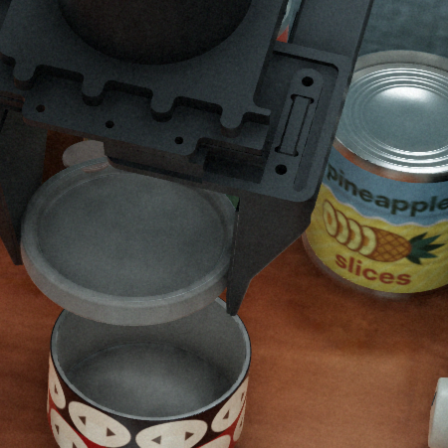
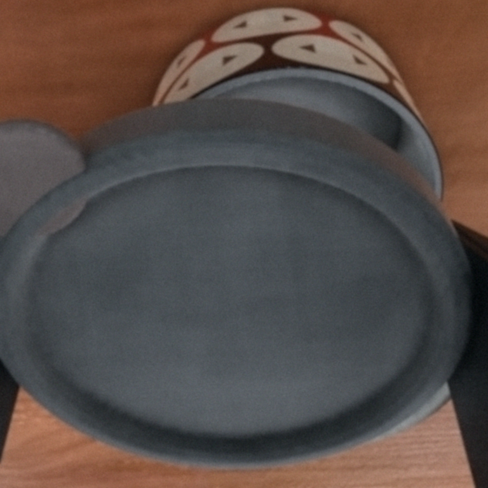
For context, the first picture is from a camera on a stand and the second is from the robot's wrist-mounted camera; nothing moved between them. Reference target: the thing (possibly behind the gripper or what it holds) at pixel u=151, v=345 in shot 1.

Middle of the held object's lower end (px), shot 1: (130, 248)
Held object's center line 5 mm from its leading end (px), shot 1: (131, 237)
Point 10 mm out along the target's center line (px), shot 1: (153, 323)
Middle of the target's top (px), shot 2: (286, 215)
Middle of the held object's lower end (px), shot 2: (230, 300)
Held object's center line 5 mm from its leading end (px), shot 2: (229, 325)
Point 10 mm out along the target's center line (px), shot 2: (289, 247)
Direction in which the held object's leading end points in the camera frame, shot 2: [0.01, -0.64, 0.77]
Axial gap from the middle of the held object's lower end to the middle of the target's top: 32 mm
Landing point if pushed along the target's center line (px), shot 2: (232, 183)
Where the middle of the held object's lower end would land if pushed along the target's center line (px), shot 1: (125, 320)
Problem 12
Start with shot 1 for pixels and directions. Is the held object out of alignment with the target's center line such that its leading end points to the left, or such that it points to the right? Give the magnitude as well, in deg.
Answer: 1° right
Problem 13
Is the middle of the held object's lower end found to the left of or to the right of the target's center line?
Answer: Left
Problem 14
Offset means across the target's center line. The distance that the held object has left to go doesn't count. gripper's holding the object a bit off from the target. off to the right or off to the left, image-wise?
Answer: to the left
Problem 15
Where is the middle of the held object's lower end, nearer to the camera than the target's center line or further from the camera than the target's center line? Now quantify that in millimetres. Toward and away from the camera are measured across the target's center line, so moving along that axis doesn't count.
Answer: 10 mm further
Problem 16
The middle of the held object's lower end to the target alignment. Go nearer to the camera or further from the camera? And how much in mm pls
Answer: 10 mm nearer
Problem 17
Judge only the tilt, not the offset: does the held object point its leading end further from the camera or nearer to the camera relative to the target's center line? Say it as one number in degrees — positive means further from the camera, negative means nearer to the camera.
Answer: -1
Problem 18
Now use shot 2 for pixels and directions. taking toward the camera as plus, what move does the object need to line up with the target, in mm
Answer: -9 mm
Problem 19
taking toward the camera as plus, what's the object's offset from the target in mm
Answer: +9 mm
